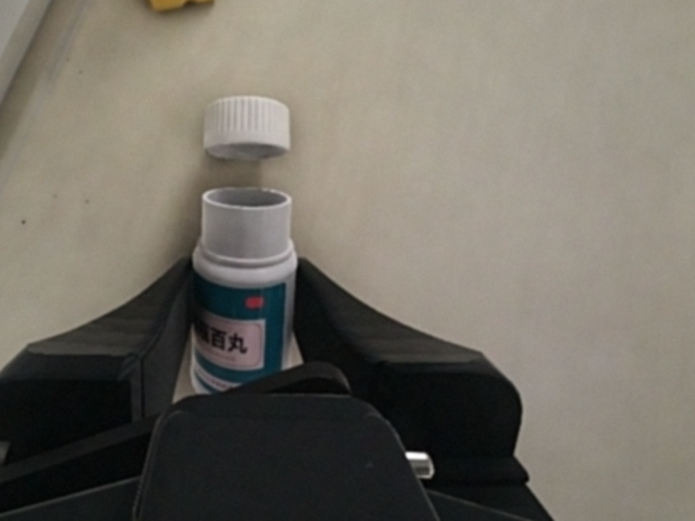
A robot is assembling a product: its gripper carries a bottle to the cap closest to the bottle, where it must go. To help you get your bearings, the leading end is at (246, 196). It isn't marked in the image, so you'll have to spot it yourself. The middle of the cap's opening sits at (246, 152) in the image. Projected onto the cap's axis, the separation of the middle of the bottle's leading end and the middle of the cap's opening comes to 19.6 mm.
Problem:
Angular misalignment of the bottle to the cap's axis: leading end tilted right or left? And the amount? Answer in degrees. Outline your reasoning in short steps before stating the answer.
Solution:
Leading end at (246, 196)
50 mm back along its center line: (242, 330)
If it were straight, that would be at (244, 354)
The difference has a component of 2.9 px left
At about 2.92 px/mm, that's 2.9 / 2.92 = 1.0 mm
Its rear end leans asin(1.0 / 50) = 1° that way, so its leading end points right
So: right, 1°
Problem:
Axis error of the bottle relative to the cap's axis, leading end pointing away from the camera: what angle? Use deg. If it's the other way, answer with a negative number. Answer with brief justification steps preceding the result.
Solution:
If it were straight, the bottle would be seen about 87° from end-on
It's seen about 103° from end-on
Its rear end leans 103 - 87 = 16° away from the camera, so its leading end points toward the camera
So: -16
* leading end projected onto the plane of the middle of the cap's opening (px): (247, 141)
